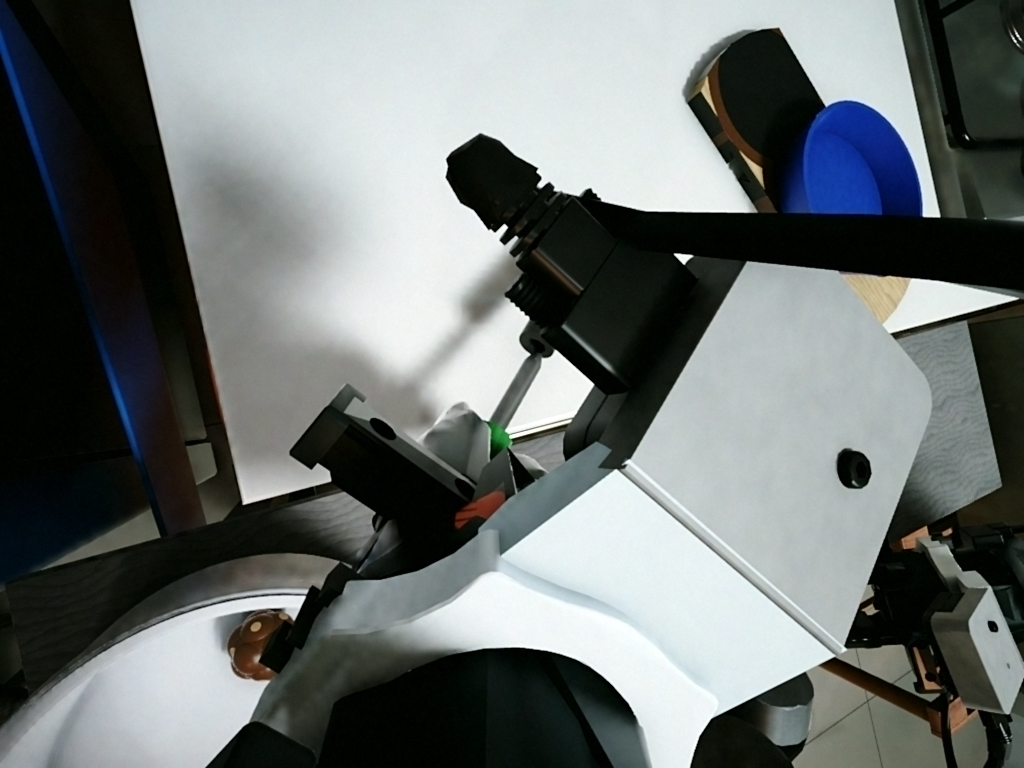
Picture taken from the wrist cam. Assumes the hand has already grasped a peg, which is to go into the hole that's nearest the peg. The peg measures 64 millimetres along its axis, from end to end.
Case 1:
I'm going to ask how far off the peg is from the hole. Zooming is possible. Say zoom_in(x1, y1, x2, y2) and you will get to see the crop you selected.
zoom_in(480, 320, 590, 430)
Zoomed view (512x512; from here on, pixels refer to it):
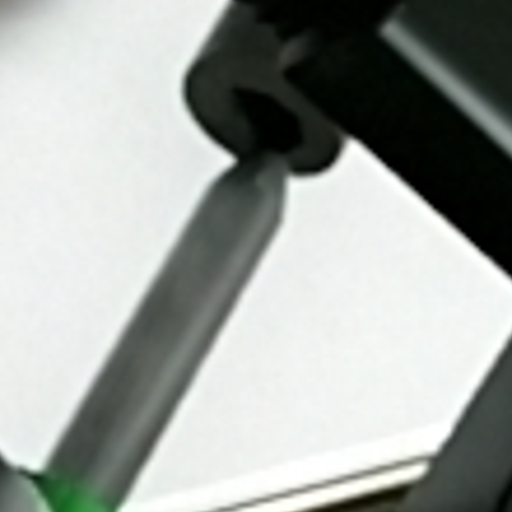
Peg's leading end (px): (270, 159)
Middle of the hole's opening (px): (259, 120)
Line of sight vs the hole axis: 58°
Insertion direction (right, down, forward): [0.44, -0.77, 0.46]
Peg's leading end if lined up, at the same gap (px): (250, 136)
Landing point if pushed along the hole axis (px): (279, 143)
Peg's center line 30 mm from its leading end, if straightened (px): (115, 435)

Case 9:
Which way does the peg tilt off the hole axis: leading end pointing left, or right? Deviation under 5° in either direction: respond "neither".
neither

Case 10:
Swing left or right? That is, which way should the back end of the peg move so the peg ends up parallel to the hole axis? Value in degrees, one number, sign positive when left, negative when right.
-1

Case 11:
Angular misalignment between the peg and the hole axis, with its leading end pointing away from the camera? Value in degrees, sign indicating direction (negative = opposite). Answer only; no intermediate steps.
0

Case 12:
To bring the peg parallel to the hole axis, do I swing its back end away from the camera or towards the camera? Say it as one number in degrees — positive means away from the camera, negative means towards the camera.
0
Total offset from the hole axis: 3.1 mm
